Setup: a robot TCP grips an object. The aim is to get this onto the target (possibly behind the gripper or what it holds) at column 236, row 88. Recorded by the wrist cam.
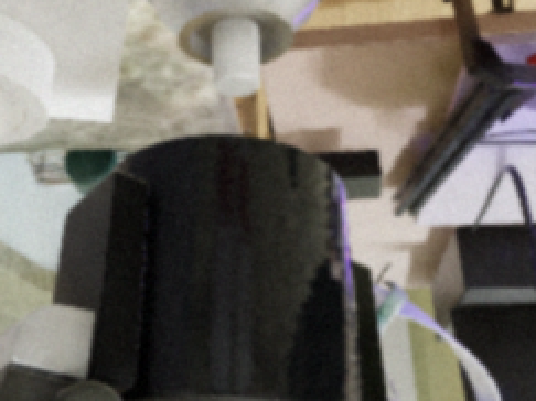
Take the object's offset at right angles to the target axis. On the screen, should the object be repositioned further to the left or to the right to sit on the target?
It should be repositioned further to the right.
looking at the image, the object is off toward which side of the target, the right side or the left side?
the left side
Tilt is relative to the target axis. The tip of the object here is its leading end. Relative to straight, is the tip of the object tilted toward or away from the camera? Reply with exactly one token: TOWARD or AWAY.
AWAY
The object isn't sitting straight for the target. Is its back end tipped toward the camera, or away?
Toward
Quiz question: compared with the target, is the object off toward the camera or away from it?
Toward it
